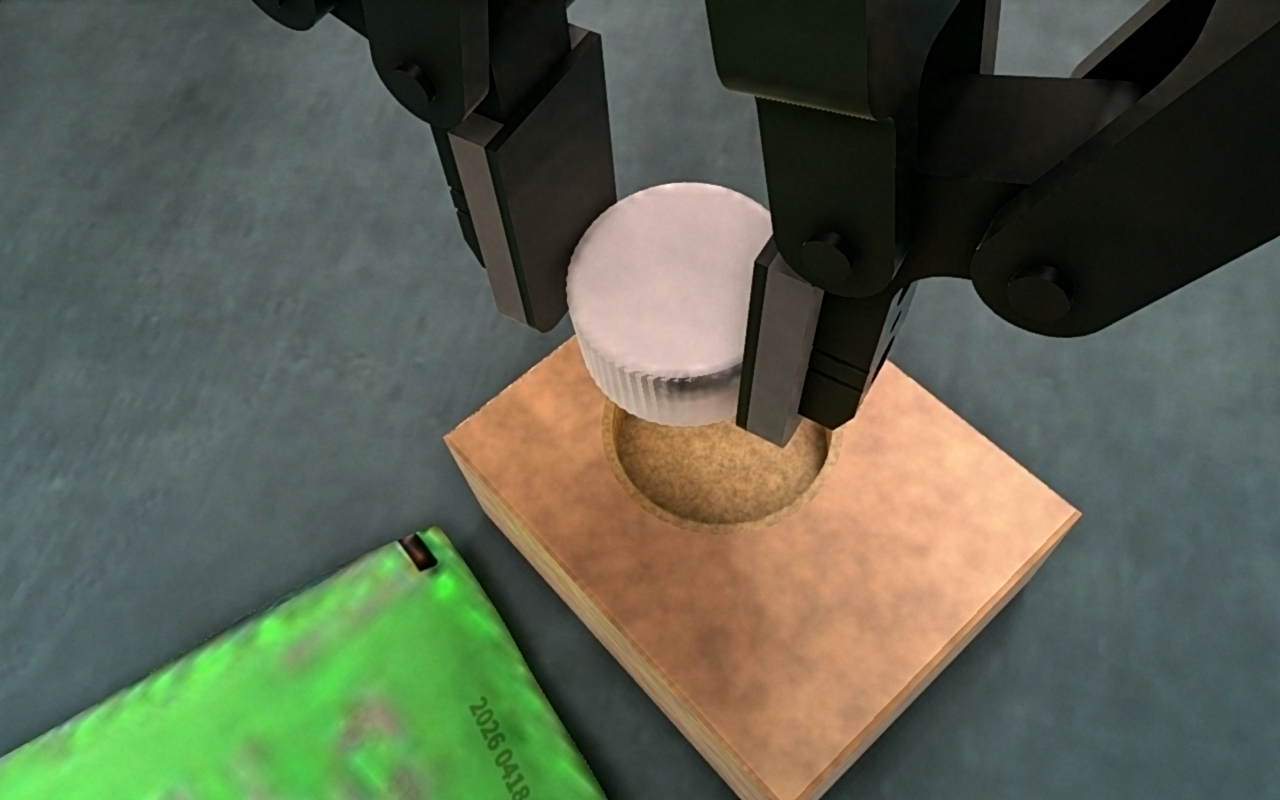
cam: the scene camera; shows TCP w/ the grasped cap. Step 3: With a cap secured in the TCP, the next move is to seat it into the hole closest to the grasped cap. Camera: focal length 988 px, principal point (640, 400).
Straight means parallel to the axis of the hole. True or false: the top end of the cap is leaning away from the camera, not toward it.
False
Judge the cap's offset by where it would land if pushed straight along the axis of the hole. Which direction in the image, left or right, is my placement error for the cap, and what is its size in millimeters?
Left, 5 mm
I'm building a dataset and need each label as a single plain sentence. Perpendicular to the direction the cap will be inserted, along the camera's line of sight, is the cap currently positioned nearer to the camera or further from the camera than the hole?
It is positioned further from the camera.
